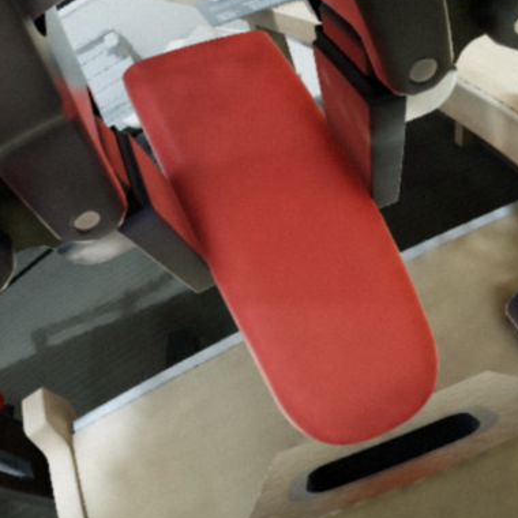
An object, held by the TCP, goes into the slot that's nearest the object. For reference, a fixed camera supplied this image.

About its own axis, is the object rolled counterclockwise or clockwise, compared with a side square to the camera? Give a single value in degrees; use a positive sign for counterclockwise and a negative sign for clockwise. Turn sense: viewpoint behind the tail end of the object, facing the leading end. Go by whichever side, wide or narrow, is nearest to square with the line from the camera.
18
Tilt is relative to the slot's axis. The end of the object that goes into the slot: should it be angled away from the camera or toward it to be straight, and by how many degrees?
Away from the camera, 3°
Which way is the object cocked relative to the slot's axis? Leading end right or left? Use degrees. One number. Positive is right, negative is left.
3
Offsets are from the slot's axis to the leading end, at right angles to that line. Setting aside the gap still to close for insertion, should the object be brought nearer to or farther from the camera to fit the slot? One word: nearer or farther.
nearer
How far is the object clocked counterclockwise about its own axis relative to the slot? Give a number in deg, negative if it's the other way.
15
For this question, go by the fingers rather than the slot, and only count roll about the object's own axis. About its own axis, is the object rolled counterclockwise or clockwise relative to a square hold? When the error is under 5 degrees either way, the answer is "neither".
Counterclockwise
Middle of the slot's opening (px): (393, 451)
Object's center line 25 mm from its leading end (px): (335, 321)
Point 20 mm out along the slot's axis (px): (360, 360)
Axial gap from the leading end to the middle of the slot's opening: 0.0045 m
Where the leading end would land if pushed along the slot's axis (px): (388, 447)
